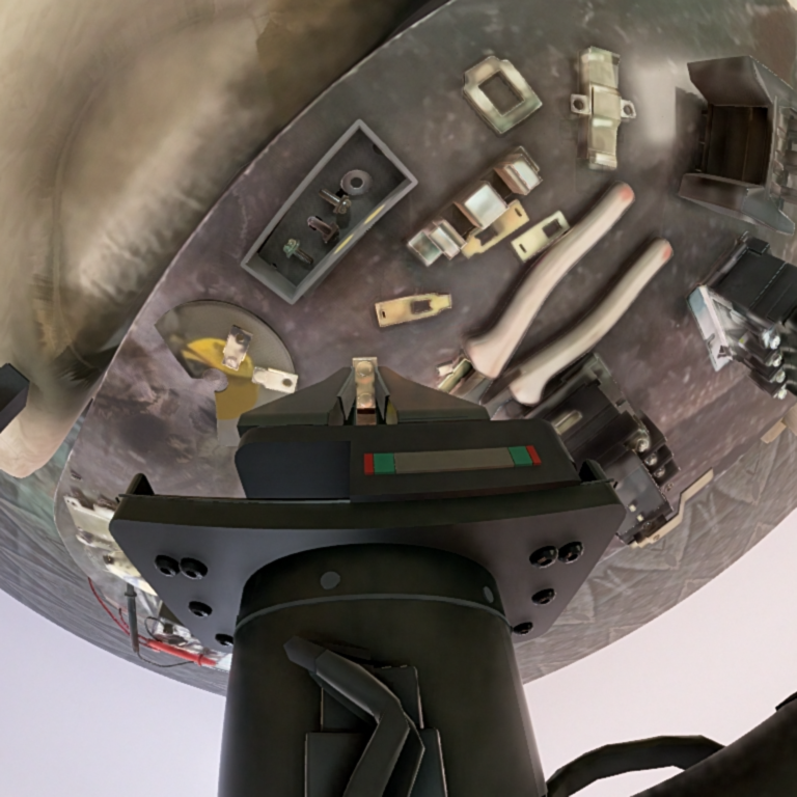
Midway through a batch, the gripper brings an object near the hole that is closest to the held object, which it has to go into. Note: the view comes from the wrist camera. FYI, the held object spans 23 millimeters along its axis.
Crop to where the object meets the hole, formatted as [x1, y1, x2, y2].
[300, 340, 410, 450]
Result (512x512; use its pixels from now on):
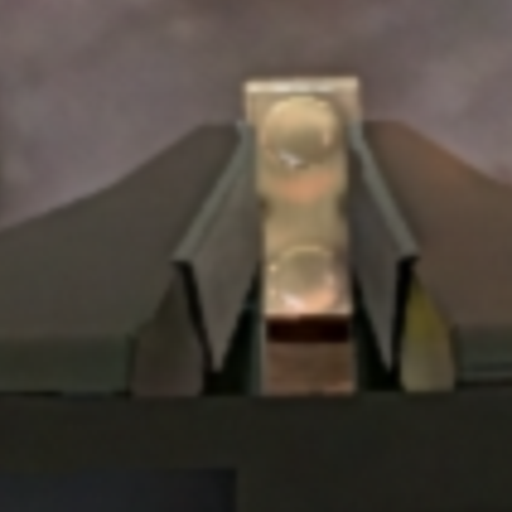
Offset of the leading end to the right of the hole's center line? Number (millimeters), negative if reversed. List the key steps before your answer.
Leading end at [308, 313], hole at [309, 332]
Gap along the axis ≈ 5.8 mm
Pushed straight in, it lands at [308, 365]
Its miss has a component of 0.8 px to the left
Scale that way ≈ 10.58 px/mm
Offset = 0.8 / 10.58 = 0.1 mm
Answer: -0.1
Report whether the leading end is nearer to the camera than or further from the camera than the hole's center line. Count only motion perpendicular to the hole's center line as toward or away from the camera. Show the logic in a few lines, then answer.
Leading end at [308, 313], hole at [309, 332]
Gap along the axis ≈ 5.8 mm
Pushed straight in, it lands at [308, 365]
Its miss has a component of 32.5 px nearer to the camera
Scale that way ≈ 6.12 px/mm
Offset = 32.5 / 6.12 = 5.3 mm
Answer: Nearer
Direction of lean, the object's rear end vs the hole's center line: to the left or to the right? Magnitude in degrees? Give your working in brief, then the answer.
Leading end at [308, 313]
20 mm back along its center line: [303, 121]
If it were straight, that would be at [309, 120]
The difference has a component of 6.6 px to the left
At about 11.67 px/mm, that's 6.6 / 11.67 = 0.6 mm
Its rear end leans asin(0.6 / 20) = 2° that way, so its leading end points to the right
Answer: Left, 2 degrees
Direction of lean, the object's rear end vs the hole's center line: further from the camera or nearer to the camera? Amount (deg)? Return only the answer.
Nearer, 1 degree
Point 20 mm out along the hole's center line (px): [310, 149]
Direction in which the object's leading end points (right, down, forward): [-0.02, 0.84, 0.55]
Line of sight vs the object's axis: 55 degrees
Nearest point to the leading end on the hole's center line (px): [309, 281]
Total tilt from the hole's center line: 2 degrees
